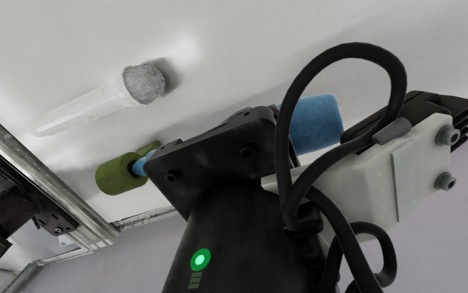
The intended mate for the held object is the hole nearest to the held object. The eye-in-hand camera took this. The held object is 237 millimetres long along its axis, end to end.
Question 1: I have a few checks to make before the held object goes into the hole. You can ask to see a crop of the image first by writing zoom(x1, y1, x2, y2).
zoom(70, 110, 170, 210)
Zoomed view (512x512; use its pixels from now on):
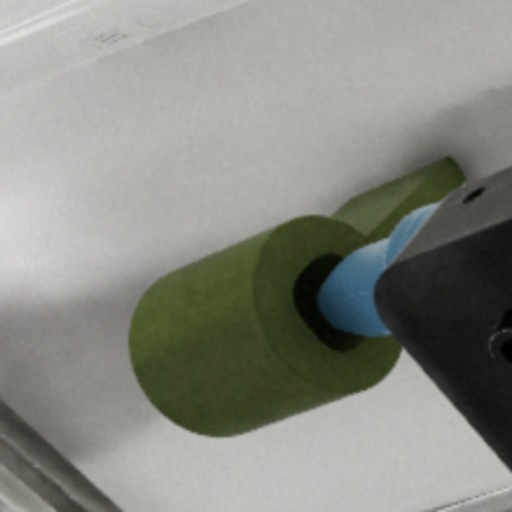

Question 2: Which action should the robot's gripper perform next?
Tilt the held object's back end 5 deg up in the image and 12 deg away from the camera, pivoting on its leading end. Then guide it straight in.
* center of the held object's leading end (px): (347, 297)
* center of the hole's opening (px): (337, 301)
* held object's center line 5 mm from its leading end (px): (360, 294)
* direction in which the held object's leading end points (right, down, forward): [-0.86, 0.21, 0.47]
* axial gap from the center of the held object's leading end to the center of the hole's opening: 0.4 cm
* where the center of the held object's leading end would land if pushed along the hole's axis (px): (337, 301)
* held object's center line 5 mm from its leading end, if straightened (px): (362, 291)
